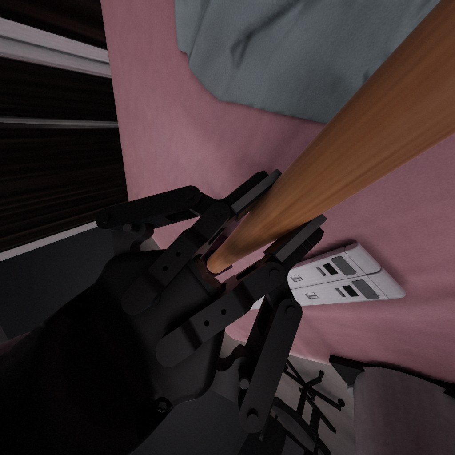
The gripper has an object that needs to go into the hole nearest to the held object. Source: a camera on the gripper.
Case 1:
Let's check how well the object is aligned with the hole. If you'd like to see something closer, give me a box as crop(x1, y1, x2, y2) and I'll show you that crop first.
crop(160, 210, 260, 310)
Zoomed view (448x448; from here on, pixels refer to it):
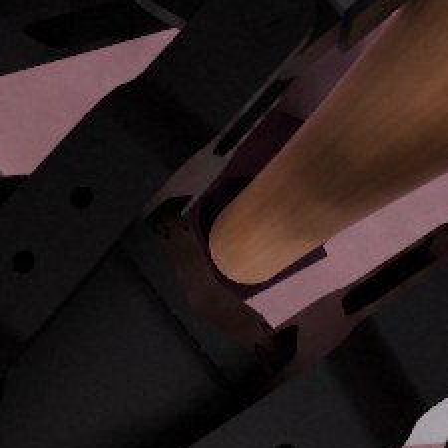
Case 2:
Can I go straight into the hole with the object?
Not yet. Swing the object's tail end 4.9° left and 5.1° down in the image, pivoting on its leading end. Move the object 2.0 mm left and 9.4 mm up in the image. Then push it straight in.
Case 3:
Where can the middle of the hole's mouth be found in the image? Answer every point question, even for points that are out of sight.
(240, 217)
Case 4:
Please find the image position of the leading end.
(247, 243)
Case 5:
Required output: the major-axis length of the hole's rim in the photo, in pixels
83
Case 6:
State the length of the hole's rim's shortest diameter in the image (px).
81
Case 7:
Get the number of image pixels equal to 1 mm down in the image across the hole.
2.9
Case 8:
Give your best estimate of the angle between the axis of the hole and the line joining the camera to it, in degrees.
14.9
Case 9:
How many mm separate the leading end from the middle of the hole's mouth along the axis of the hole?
Unclear when looking along the axis: probably 0 to 12 mm. A side view would settle it.
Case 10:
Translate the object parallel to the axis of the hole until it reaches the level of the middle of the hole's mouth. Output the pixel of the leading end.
(245, 245)
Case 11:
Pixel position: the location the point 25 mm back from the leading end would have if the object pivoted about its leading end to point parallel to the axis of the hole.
(263, 230)
